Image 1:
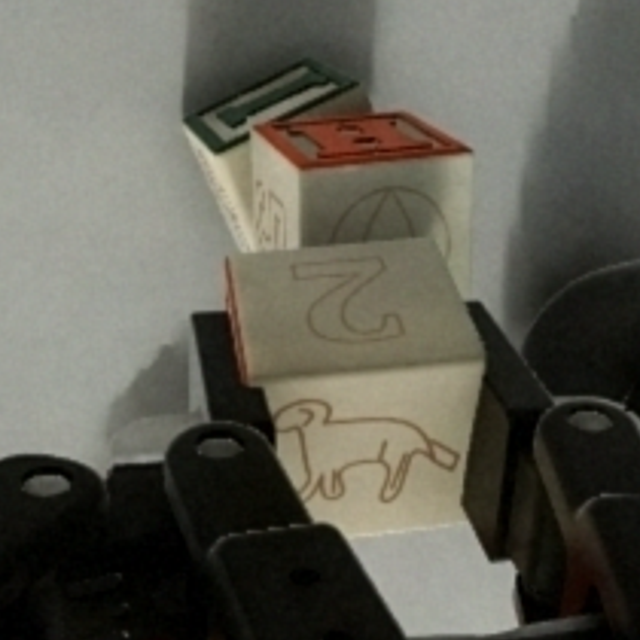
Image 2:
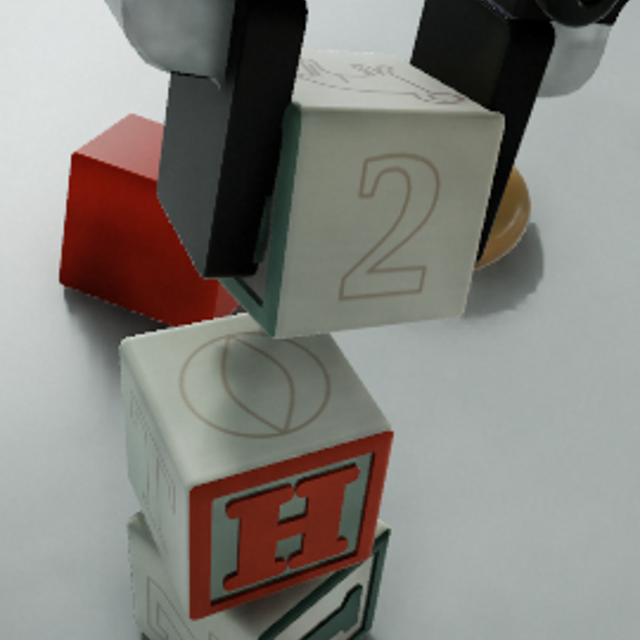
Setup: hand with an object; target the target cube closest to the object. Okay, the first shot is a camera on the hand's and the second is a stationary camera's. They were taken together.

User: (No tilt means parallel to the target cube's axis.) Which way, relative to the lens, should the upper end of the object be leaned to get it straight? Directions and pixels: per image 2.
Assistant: Toward the lens
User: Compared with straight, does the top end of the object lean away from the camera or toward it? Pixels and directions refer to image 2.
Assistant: away
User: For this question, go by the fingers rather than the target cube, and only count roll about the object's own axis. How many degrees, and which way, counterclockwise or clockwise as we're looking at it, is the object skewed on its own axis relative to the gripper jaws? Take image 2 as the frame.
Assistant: 3 degrees counterclockwise
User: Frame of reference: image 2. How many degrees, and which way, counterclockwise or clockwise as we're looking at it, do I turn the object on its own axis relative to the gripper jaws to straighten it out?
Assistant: 3 degrees clockwise
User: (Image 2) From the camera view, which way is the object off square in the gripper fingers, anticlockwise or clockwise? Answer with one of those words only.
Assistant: anticlockwise
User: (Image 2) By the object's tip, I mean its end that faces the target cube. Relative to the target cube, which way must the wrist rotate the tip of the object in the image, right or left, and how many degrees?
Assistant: Right, 2 degrees
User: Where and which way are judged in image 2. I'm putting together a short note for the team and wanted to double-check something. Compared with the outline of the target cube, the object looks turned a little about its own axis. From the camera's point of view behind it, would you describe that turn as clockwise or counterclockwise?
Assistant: Counterclockwise
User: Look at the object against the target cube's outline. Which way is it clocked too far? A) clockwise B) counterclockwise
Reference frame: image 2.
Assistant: B
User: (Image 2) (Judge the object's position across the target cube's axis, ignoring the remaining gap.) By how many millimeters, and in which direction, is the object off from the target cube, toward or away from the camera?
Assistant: 12.3 mm away from the camera
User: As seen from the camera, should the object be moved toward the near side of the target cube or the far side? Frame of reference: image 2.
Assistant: near
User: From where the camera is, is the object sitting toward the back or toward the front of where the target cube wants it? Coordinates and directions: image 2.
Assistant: back
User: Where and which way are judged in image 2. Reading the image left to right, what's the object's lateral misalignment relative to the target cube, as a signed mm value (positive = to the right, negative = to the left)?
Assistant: +8.5 mm
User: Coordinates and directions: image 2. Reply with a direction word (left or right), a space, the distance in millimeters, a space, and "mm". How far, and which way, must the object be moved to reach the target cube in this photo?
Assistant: left 8.5 mm
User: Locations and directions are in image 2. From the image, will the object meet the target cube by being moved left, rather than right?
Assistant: Yes
